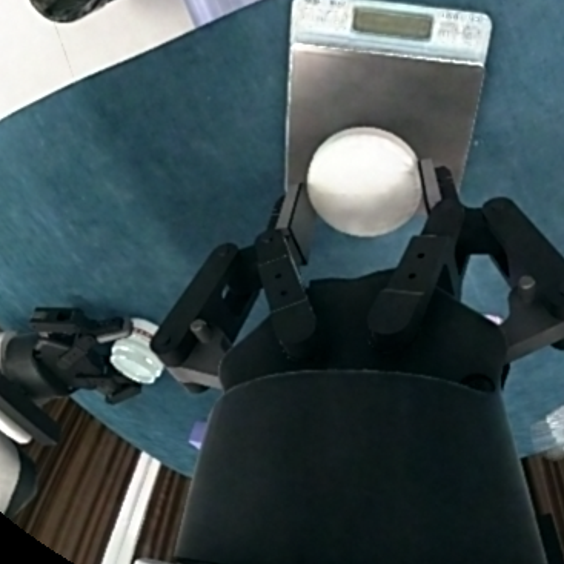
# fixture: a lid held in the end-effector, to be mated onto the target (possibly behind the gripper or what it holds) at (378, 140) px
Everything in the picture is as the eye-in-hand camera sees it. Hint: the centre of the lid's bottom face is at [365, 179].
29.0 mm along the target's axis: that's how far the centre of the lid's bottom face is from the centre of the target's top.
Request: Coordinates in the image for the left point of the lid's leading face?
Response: [309, 175]
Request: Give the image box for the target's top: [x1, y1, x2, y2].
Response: [285, 41, 486, 217]
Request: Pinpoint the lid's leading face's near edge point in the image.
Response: [367, 127]
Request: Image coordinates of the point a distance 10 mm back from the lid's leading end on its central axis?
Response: [364, 188]
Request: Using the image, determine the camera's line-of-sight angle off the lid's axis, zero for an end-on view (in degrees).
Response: 25
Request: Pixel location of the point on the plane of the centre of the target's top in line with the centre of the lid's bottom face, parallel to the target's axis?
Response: [367, 150]
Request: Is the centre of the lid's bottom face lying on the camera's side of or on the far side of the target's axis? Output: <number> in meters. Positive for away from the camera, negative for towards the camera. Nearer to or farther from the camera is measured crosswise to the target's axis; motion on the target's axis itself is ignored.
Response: 0.0067
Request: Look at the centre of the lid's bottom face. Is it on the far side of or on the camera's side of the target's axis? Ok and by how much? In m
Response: 0.0067 m to the far side
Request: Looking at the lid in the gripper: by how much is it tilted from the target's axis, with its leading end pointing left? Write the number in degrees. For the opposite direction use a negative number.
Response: -2
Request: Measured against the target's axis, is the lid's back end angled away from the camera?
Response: no
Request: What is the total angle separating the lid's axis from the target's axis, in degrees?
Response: 9
